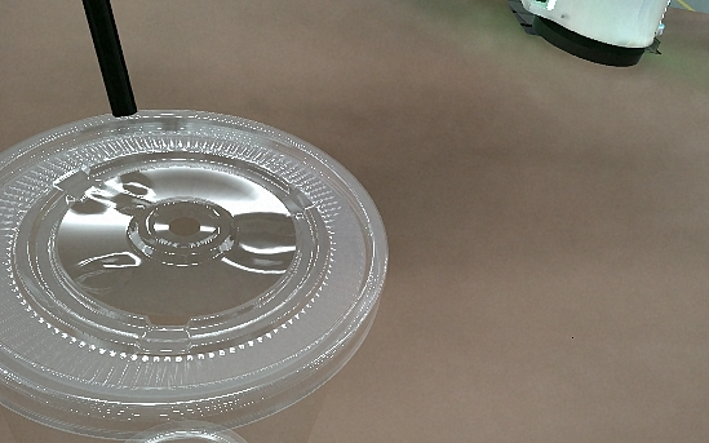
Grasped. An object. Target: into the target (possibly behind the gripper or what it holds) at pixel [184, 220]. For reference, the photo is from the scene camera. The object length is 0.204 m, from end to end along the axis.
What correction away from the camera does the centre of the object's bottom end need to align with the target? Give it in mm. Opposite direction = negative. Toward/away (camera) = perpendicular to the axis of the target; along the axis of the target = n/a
-25.5

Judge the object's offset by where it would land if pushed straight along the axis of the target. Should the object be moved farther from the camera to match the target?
No

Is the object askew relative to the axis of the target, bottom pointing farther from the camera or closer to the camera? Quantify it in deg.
19° closer

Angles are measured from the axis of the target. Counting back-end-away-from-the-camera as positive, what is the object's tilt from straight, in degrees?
19 degrees

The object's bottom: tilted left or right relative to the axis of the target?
Right

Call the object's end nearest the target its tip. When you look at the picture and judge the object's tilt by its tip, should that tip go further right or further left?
The tip should go further left.

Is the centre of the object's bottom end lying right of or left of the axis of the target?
Left

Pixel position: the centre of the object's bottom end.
[125, 113]

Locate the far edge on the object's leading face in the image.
[126, 110]

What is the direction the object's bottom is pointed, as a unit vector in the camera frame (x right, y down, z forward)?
[0.06, 0.91, 0.40]

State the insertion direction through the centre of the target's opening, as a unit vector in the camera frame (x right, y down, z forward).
[-0.23, 0.78, 0.59]

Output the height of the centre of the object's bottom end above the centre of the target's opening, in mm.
13.3

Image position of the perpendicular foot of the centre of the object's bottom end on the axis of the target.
[185, 176]

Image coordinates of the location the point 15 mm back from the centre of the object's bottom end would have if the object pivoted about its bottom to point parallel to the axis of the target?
[123, 59]

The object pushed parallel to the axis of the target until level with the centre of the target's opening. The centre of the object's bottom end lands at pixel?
[127, 156]
